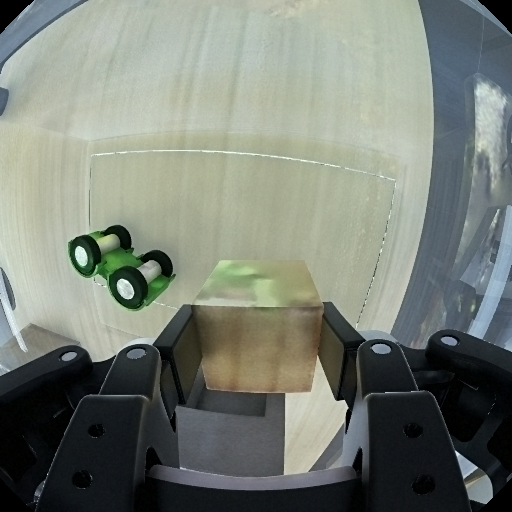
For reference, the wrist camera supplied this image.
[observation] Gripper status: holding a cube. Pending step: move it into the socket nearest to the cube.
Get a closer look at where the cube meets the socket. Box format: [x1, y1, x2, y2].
[90, 190, 360, 460]
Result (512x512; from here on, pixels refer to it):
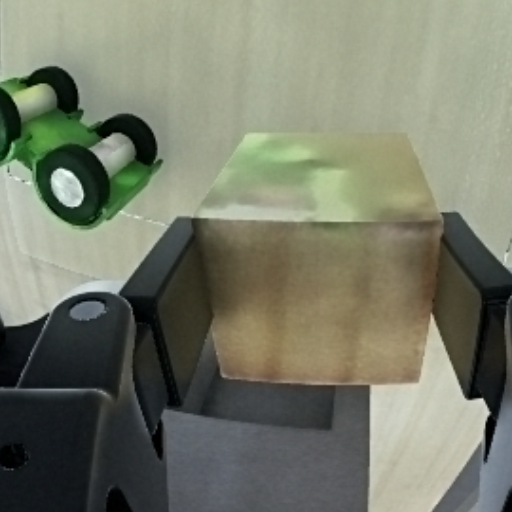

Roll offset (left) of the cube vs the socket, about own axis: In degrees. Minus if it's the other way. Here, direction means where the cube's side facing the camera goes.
-2

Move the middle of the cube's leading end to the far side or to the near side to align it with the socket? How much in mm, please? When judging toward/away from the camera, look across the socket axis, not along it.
7.1 mm to the far side

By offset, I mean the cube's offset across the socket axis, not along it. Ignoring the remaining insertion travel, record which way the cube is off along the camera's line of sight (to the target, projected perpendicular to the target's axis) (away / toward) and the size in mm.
Toward, 7.1 mm

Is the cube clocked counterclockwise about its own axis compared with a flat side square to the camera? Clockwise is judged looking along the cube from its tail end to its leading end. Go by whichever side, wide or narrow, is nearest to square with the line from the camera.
no
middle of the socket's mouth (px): (261, 359)
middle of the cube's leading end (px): (324, 316)
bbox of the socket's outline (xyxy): [163, 303, 341, 430]
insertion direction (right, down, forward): [0.02, 0.96, 0.28]
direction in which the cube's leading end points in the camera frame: [0.02, 0.96, 0.29]
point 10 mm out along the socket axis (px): (258, 337)
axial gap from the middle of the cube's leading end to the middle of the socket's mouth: 23.6 mm
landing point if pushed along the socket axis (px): (325, 371)
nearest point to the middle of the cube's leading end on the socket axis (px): (254, 305)
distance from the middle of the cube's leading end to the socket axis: 21.0 mm
